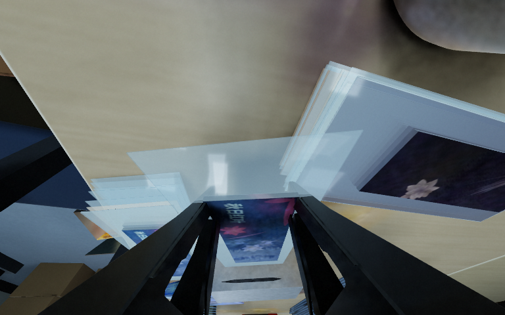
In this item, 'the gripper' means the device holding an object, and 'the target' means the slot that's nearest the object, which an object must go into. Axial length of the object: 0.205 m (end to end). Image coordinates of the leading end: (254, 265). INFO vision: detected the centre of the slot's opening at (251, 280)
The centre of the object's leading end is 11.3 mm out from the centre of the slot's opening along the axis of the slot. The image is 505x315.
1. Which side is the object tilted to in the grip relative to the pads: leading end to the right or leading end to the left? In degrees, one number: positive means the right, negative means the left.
-1
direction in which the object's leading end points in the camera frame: [0.02, 0.71, 0.70]
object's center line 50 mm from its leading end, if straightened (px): (253, 248)
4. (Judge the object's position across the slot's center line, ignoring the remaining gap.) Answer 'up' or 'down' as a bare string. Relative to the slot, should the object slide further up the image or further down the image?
down
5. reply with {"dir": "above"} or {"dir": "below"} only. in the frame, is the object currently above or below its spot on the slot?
{"dir": "above"}
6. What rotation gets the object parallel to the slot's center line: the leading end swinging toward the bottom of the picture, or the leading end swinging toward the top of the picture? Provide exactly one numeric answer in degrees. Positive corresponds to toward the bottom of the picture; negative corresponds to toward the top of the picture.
8
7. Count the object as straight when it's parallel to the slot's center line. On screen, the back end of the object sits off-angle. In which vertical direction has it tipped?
Down
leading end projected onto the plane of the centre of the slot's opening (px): (254, 268)
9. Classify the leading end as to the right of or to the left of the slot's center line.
right
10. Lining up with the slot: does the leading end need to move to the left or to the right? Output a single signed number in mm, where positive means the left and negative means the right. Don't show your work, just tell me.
3.6
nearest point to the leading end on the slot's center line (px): (251, 277)
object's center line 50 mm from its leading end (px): (253, 255)
